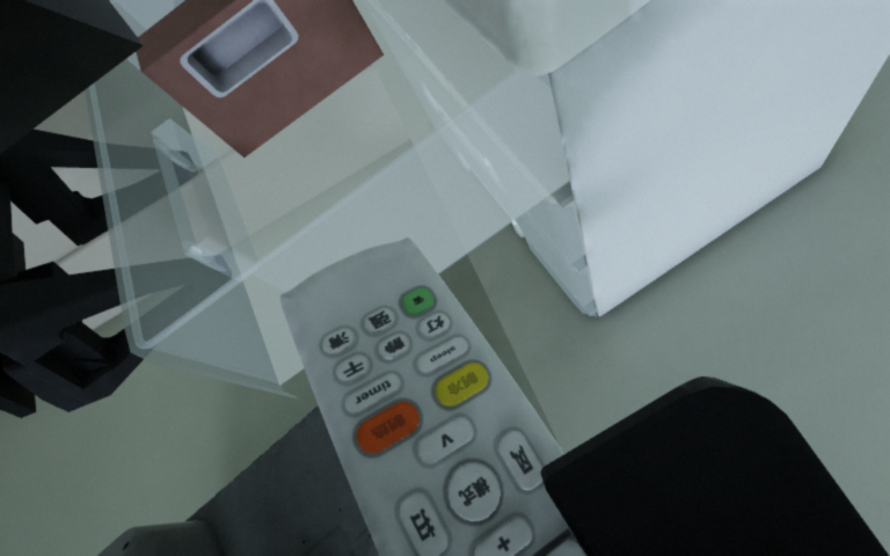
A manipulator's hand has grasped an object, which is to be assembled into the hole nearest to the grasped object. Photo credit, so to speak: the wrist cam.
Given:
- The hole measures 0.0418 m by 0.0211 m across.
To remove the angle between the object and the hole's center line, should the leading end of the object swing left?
No

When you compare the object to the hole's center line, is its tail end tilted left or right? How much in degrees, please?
Right, 2.7°

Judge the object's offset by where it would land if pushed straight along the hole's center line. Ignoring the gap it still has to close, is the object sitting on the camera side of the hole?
Yes

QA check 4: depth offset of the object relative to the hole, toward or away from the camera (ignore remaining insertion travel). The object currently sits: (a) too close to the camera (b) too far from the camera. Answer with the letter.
a

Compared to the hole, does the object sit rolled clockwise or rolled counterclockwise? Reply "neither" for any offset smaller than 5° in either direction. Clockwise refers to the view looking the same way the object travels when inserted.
Clockwise

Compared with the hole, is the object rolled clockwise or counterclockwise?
Clockwise

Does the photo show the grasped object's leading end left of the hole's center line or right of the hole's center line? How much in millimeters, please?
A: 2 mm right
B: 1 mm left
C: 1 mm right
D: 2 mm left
B

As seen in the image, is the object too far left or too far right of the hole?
Too far left

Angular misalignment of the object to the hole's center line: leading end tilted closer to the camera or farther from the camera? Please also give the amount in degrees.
Closer, 13.6°

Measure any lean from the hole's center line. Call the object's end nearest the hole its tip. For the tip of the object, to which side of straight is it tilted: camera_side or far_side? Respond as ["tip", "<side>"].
["tip", "camera_side"]

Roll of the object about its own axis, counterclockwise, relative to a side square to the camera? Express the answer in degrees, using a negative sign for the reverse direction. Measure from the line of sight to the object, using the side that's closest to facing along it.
-7.9
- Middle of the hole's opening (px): [241, 48]
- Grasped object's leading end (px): [345, 269]
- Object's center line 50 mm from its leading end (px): [434, 431]
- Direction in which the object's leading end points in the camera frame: [-0.50, -0.82, 0.27]
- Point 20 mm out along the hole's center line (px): [253, 73]
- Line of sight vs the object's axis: 67.4°
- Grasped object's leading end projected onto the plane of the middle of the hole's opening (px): [234, 38]
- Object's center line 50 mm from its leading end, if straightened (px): [422, 430]
